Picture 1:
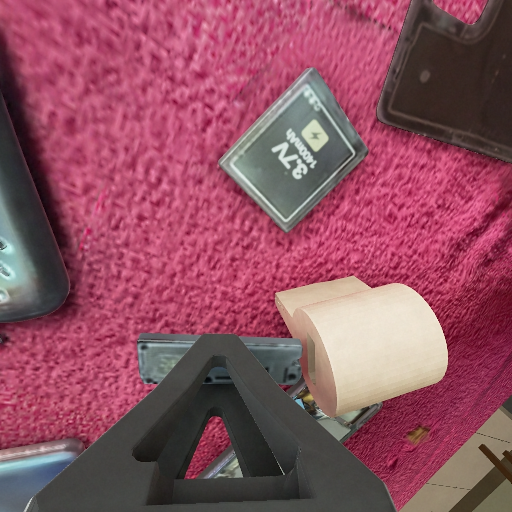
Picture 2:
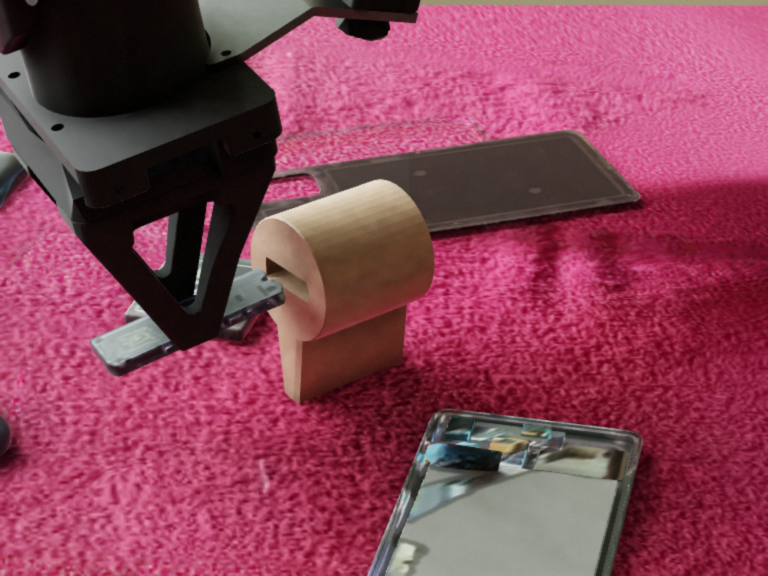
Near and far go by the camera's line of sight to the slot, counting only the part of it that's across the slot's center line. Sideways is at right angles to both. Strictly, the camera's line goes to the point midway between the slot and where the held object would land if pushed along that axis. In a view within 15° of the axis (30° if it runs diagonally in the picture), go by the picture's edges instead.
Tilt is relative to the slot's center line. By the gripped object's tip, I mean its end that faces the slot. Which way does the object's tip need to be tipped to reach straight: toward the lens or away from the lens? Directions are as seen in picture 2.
Away from the lens, by 15°.

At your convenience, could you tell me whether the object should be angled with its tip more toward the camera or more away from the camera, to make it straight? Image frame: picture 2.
Away

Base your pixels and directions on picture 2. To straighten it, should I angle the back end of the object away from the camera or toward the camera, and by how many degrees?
Toward the camera, 15 degrees

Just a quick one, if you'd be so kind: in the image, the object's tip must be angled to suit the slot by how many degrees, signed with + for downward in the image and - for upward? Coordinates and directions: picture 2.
+4°
